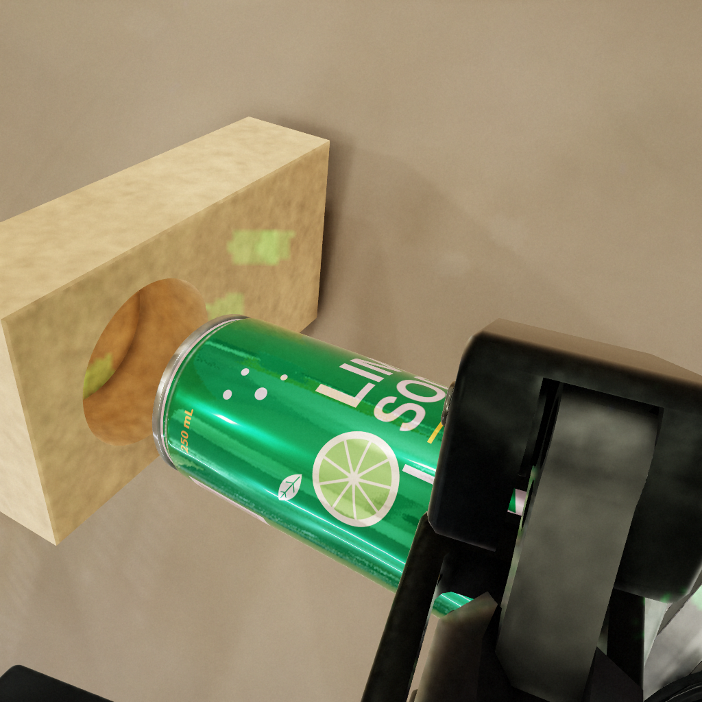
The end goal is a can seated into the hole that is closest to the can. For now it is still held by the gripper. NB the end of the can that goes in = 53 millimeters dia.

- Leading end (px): (214, 393)
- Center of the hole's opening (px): (151, 363)
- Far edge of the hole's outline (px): (193, 382)
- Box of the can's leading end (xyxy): [150, 313, 268, 471]
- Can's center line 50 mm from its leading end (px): (350, 454)
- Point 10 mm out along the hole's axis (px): (177, 375)
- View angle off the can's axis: 53°
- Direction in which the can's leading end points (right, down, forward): [-0.82, -0.31, 0.48]
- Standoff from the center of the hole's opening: 21.5 mm
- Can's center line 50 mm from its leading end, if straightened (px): (358, 459)
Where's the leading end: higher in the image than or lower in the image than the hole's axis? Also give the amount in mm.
Lower, 0.1 mm
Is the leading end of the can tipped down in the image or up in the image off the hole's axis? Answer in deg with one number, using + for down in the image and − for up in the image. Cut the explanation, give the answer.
0
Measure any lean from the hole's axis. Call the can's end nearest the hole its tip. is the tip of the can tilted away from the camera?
yes
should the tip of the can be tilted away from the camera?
no
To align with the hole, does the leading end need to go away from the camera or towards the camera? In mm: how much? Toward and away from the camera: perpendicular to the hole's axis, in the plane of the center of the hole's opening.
Towards, 5.2 mm
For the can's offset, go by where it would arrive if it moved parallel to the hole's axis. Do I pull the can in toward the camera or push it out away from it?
Pull it in toward the camera, 5.2 mm.
